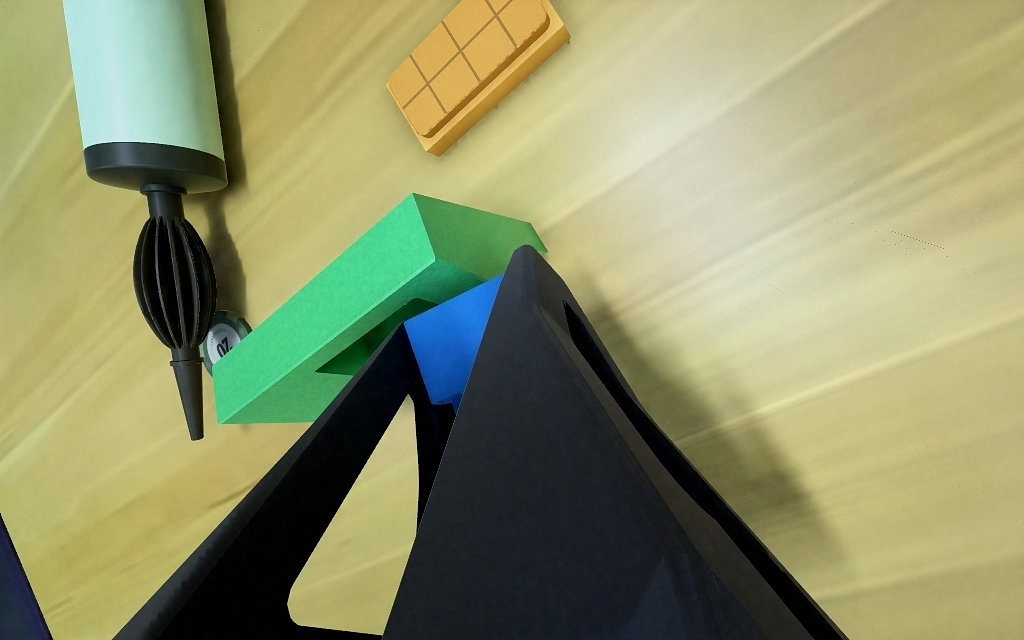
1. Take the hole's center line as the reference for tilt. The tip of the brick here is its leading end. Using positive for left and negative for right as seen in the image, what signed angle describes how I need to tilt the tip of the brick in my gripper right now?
-2°
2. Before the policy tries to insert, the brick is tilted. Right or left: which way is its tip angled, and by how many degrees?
Left, 2 degrees
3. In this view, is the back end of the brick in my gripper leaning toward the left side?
No
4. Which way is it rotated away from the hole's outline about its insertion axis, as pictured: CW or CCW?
CW
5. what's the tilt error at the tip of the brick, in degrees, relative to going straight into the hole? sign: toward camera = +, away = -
+8°
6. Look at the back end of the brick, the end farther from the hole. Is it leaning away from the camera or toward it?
Away
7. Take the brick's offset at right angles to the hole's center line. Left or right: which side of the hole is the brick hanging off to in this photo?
right
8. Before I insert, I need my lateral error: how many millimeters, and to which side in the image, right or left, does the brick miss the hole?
22.2 mm, right
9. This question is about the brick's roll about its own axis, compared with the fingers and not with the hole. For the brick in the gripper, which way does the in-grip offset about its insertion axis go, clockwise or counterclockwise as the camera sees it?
clockwise
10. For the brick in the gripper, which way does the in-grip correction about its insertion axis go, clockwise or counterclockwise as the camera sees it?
counterclockwise
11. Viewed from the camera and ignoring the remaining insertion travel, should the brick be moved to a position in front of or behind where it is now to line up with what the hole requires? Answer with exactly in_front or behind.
behind
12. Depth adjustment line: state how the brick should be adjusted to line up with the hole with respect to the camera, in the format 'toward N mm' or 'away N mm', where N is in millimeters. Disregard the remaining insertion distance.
away 14.5 mm
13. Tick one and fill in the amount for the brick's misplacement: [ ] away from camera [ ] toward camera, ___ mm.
Toward camera, 14.5 mm
